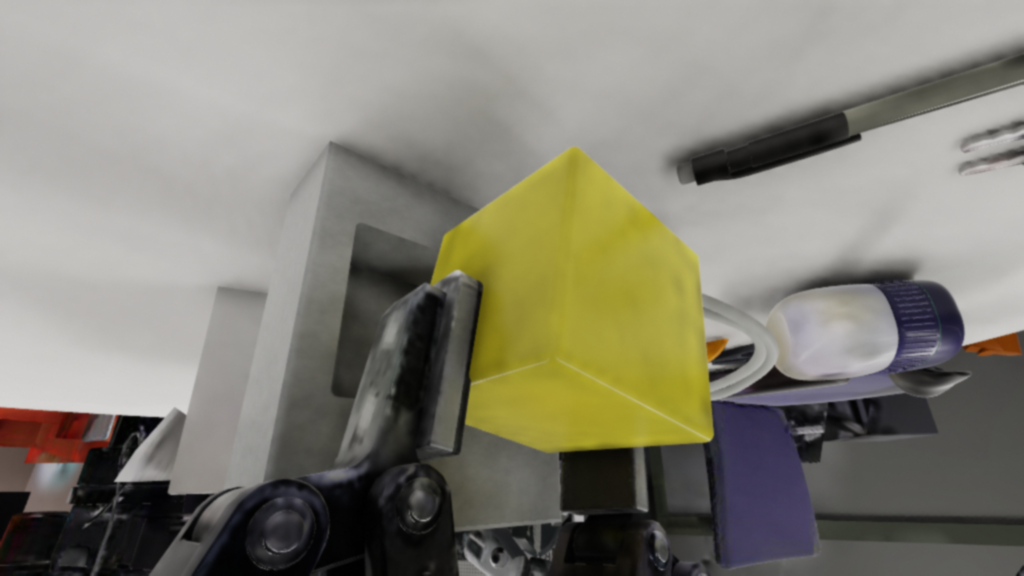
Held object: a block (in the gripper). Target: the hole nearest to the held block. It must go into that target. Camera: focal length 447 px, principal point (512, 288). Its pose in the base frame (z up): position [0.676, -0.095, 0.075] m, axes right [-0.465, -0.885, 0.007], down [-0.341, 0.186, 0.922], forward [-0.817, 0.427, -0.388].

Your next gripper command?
Turn the block 11.6° anticlockwise, as seen from its rear end. Shift the block 1.35 cm toward the top of the picture and 0.59 cm toward the viewer. Then slide it straight in.
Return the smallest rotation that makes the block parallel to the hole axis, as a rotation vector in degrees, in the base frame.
[0, 0, 0]
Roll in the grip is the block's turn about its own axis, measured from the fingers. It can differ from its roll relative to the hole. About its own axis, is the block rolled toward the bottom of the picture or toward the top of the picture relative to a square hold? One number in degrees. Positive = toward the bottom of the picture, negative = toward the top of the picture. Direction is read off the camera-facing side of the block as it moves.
-0.7
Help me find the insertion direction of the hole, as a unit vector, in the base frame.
[-0.35, 0.94, 0.00]
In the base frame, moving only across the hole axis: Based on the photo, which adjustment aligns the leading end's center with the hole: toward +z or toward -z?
-z
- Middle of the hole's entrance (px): (426, 321)
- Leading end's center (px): (494, 344)
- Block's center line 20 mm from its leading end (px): (545, 327)
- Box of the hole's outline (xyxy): [329, 220, 493, 413]
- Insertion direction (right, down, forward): [-0.66, 0.29, 0.69]
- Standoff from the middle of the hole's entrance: 1.87 cm
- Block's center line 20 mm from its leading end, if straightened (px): (545, 327)
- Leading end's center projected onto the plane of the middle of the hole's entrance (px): (456, 356)
